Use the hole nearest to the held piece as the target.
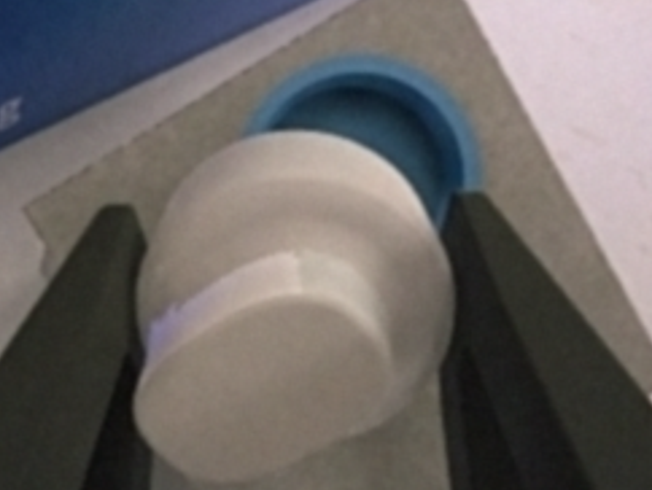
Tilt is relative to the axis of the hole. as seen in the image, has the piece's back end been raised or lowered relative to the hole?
it's been lowered.
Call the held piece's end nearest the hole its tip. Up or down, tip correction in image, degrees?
Down 21°
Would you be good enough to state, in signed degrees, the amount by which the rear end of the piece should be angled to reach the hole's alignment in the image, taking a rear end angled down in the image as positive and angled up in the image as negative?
-21°
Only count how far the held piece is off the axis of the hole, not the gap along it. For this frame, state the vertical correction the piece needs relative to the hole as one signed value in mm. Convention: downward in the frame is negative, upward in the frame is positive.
+11 mm
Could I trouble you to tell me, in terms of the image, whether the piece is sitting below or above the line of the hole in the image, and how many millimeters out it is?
Below, 11 mm
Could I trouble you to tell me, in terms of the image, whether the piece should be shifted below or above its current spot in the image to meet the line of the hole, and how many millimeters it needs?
Above, 11 mm
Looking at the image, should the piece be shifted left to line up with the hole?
No
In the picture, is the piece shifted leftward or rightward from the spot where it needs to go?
It's shifted leftward.
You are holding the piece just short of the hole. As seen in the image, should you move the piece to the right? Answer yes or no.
Yes
